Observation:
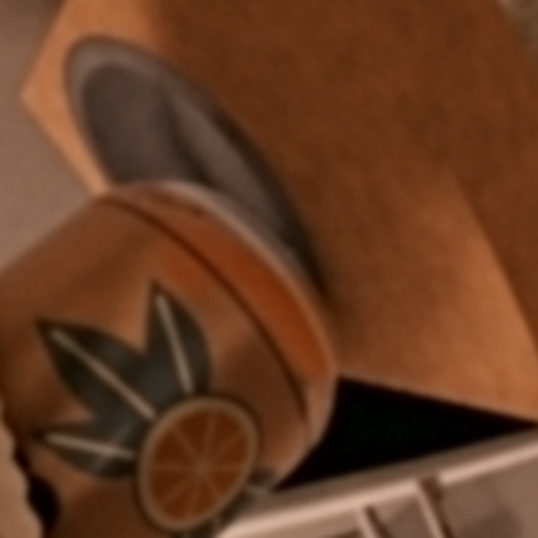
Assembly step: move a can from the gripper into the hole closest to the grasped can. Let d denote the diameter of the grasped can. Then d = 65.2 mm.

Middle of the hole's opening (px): x=182, y=199
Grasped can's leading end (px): x=240, y=290
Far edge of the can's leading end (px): x=198, y=313
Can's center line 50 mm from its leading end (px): x=50, y=451
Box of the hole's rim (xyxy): [81, 64, 298, 322]
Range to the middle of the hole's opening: 14.5 cm
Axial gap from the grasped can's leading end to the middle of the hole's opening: 5.0 mm
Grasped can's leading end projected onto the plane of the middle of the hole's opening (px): x=257, y=275
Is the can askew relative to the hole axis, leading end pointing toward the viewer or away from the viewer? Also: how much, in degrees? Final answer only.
Away, 4.6°
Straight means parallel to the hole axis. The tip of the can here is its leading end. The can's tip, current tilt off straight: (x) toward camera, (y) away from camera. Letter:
y
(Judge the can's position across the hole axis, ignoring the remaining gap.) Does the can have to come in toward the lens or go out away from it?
out
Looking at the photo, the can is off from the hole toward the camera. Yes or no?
Yes
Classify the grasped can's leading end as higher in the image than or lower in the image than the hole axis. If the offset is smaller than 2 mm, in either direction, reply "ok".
Lower
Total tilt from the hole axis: 4.6°
